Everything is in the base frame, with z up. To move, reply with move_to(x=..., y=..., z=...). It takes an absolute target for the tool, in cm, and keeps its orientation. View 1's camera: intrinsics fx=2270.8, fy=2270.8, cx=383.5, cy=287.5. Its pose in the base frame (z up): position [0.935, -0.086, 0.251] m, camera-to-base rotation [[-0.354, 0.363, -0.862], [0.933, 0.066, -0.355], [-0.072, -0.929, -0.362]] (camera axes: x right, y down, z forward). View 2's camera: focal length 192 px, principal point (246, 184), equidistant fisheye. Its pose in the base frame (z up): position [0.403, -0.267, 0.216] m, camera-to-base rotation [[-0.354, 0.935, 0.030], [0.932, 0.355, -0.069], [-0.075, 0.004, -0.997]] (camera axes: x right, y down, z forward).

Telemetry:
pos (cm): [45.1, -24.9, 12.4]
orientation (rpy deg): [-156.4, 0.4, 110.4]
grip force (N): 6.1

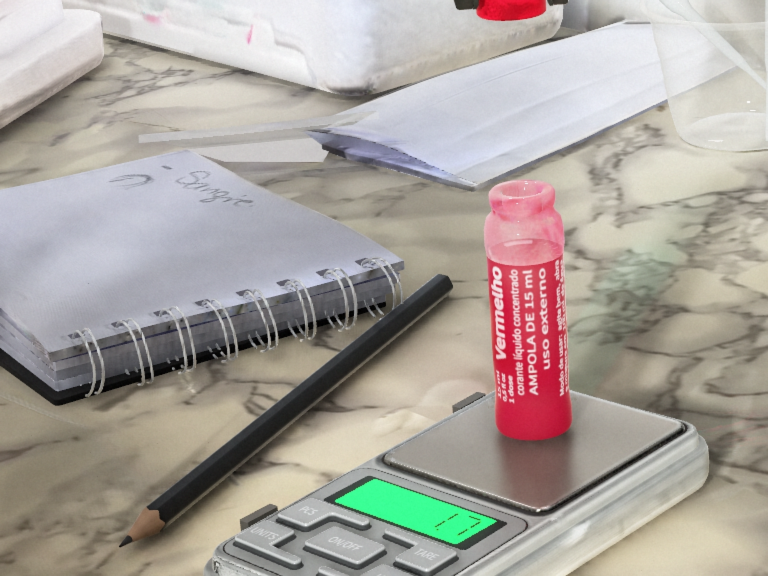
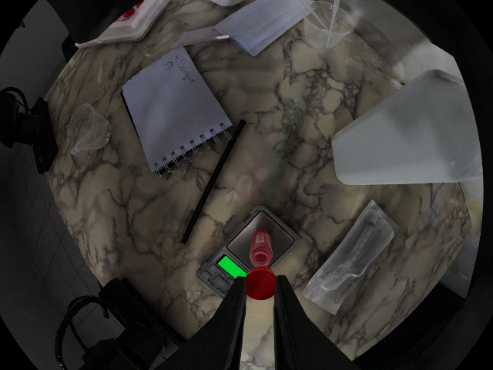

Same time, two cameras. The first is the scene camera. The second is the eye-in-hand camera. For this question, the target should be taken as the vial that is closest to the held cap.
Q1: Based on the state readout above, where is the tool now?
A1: [45.1, -24.9, 12.4]
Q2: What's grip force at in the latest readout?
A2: 6.1 N
